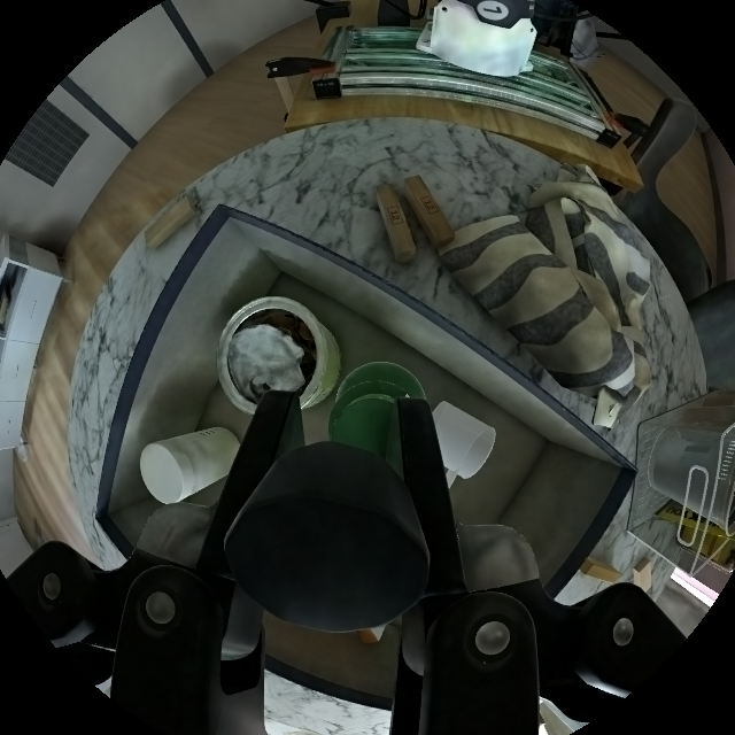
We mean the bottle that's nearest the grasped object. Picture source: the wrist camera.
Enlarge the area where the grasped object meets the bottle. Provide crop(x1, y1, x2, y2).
crop(210, 350, 510, 650)
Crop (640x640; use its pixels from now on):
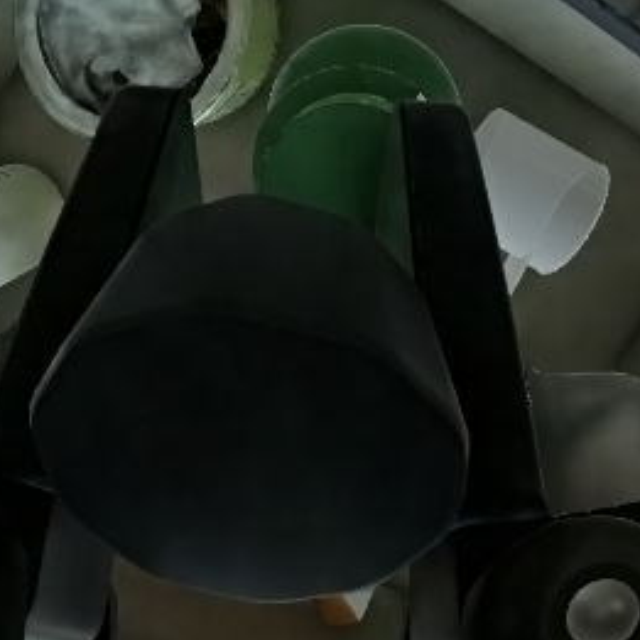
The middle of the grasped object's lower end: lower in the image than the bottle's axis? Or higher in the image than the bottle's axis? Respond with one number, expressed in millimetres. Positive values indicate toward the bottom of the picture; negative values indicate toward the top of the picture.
5.1
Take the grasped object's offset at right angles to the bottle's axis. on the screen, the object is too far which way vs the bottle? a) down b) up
a
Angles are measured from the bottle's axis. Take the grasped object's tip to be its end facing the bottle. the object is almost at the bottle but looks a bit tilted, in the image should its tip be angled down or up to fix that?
its tip should be angled down.
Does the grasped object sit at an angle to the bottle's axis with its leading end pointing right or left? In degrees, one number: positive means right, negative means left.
-4
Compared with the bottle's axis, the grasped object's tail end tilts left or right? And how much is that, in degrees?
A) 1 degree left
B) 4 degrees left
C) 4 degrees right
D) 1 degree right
C
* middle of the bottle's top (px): (348, 193)
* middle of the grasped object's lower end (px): (266, 341)
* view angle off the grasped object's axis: 34 degrees
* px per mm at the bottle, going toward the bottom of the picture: 8.9
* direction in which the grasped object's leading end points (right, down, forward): [0.00, -0.10, 1.00]
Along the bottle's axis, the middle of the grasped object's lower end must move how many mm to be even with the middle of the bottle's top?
Unclear from nearly end-on: about 22 to 33 mm. A look from the side would help.
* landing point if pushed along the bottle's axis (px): (309, 237)
